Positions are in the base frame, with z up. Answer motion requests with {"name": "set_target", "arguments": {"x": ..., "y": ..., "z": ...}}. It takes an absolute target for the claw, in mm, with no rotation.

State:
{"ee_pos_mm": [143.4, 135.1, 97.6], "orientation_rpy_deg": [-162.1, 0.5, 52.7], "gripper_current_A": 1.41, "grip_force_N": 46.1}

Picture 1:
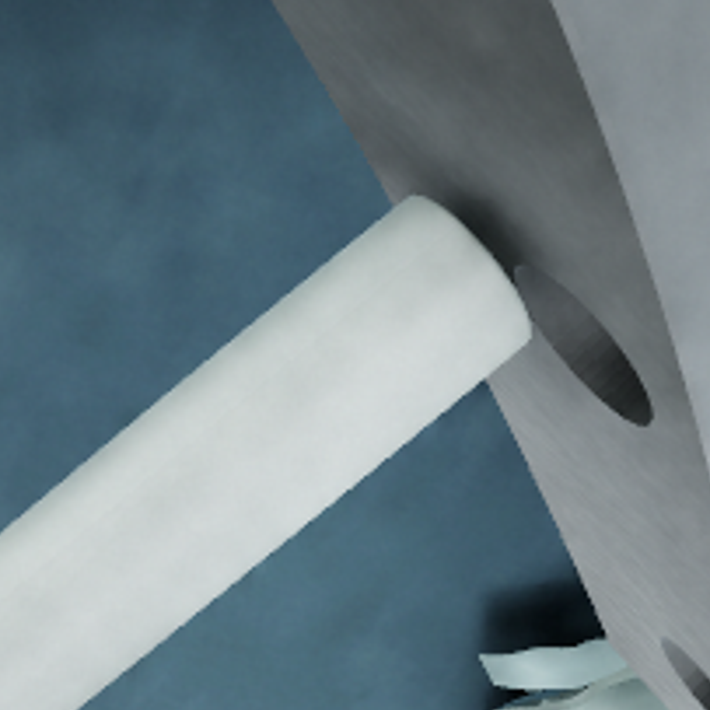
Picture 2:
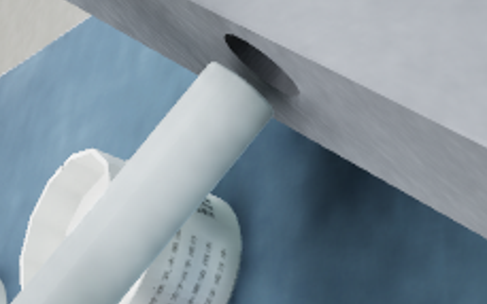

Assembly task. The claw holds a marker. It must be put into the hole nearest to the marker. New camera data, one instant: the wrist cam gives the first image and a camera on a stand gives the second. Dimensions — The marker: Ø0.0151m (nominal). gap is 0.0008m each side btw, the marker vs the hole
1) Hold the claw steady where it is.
{"name": "set_target", "arguments": {"x": 143.4, "y": 135.1, "z": 97.6}}
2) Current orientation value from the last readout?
[-162.1, 0.5, 52.7]
